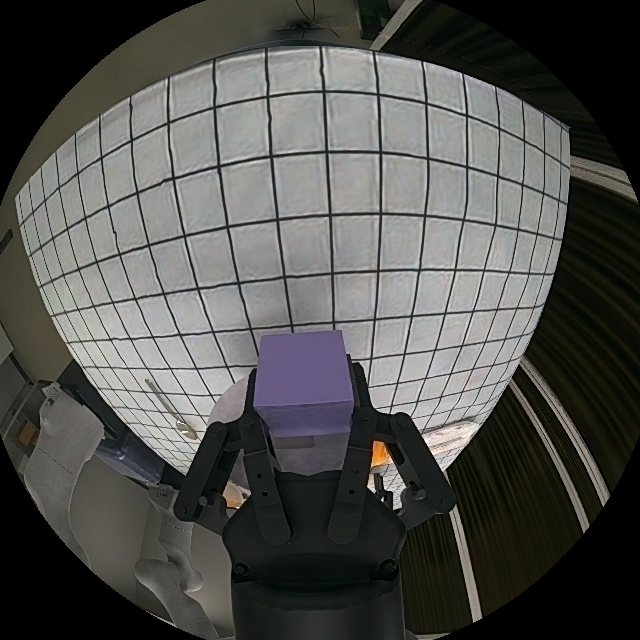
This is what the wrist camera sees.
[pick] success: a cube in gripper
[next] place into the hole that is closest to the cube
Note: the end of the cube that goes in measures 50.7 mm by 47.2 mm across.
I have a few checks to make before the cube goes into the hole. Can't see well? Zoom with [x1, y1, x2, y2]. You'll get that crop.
[200, 270, 460, 530]
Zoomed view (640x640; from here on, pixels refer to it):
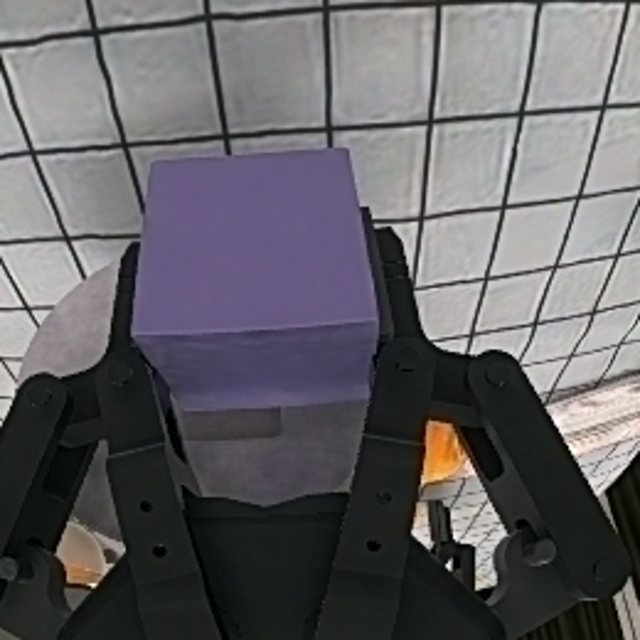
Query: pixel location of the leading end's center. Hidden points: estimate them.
(272, 331)
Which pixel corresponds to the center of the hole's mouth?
(190, 368)
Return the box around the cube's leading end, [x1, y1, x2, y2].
[181, 256, 372, 412]
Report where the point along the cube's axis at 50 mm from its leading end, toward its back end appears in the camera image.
(254, 229)
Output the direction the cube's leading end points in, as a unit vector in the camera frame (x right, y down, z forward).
[0.05, 0.73, 0.69]
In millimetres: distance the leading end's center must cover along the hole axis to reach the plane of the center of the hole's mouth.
13.2 mm
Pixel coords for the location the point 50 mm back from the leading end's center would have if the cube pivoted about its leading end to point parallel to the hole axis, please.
(251, 200)
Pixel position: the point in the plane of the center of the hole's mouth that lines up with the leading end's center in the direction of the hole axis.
(276, 356)
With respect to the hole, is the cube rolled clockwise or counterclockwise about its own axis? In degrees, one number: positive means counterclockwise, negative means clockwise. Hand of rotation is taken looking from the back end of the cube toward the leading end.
0
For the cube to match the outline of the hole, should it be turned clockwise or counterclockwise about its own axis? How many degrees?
0°
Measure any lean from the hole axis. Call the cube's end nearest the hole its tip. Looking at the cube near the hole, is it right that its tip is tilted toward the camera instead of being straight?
No
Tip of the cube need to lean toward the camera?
Yes
